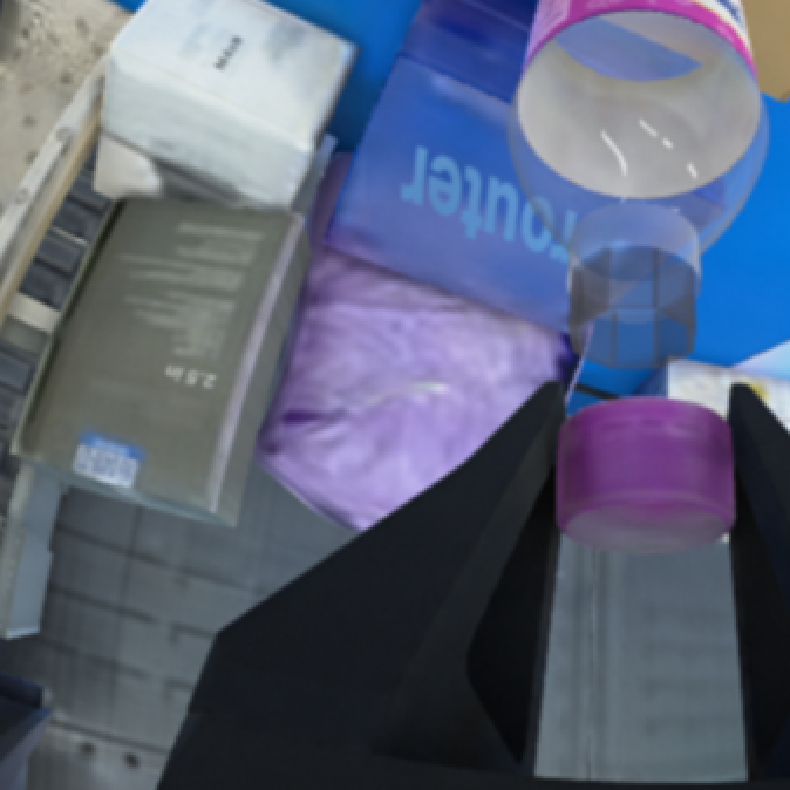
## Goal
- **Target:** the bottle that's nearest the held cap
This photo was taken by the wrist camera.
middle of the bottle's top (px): (632, 340)
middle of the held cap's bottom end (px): (644, 438)
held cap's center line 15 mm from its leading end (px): (645, 519)
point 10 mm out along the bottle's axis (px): (631, 388)
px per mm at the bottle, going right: 5.4
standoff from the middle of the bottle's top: 18.9 mm
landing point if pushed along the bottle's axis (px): (645, 344)
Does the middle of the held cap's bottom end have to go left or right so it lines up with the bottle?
left
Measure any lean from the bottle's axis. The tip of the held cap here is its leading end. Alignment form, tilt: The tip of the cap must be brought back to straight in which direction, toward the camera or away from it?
The tip must be brought back 4° toward the camera.
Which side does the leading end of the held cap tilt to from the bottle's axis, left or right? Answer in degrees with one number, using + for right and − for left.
-1
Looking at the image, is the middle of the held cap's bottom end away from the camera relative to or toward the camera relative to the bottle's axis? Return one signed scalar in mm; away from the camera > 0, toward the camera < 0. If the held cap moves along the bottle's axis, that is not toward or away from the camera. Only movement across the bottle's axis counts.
1.6
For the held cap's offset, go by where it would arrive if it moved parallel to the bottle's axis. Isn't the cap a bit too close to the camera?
No
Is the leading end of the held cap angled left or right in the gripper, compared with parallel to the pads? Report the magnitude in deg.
left, 2 degrees
